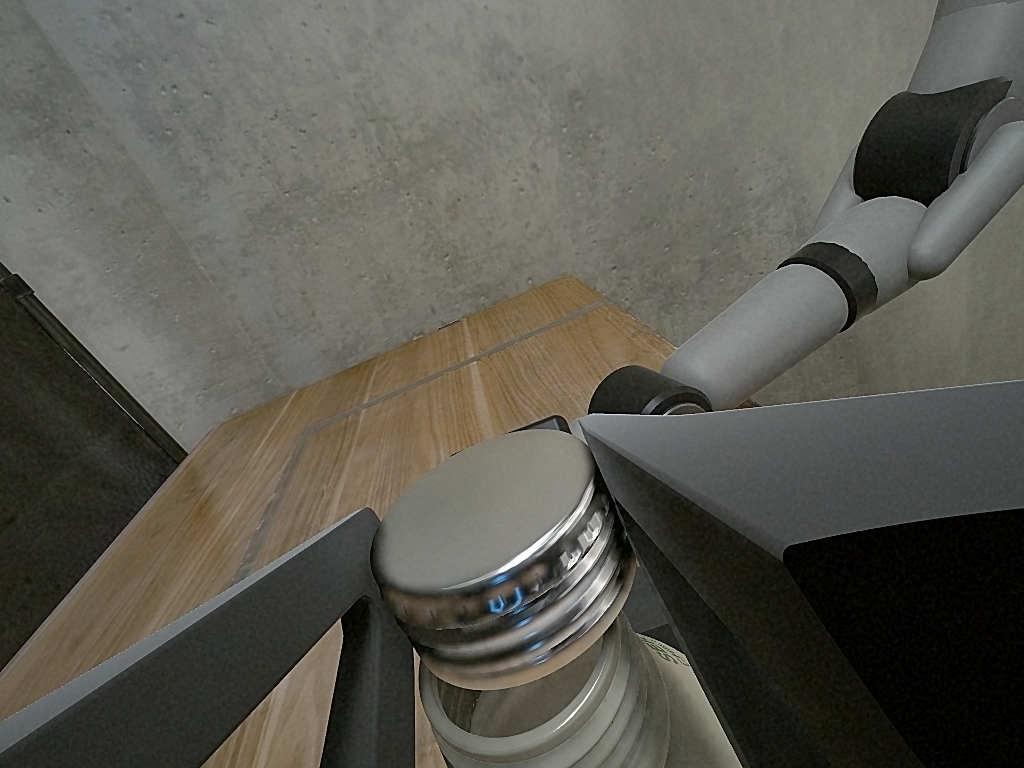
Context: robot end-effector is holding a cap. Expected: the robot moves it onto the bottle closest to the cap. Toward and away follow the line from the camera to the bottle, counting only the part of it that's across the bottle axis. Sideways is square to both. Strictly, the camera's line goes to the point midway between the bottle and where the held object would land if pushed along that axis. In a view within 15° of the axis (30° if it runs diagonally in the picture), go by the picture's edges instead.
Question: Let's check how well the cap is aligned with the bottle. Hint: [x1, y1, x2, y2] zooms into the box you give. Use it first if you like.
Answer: [410, 278, 900, 768]
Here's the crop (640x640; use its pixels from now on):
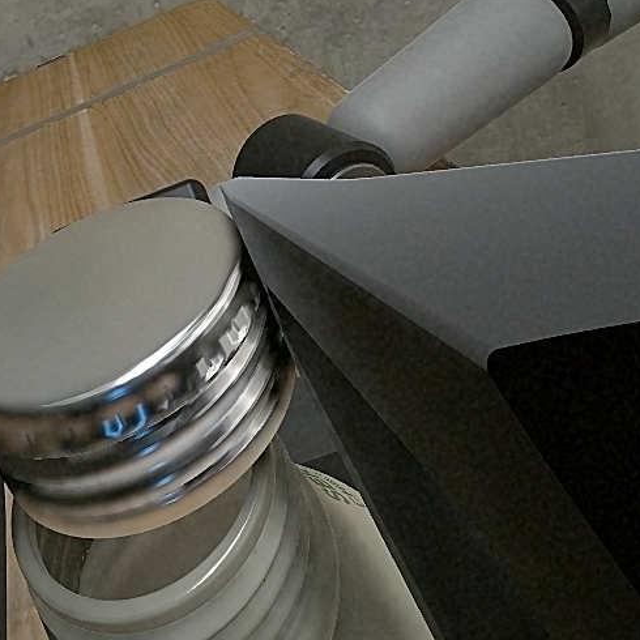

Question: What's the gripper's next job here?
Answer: Swing the cap's upper end 5° closer to the camera, pivoting on its leading end. Shift the cap 5.6 mm left and 4.7 mm closer to the camera. Then guide it straight on.
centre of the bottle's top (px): [134, 464]
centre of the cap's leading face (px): [144, 388]
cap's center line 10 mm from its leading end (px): [113, 327]
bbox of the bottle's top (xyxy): [7, 355, 268, 620]
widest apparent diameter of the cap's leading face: 319 px
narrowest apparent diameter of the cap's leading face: 213 px
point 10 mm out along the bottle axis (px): [102, 410]
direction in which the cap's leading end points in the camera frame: [0.39, 0.86, 0.33]
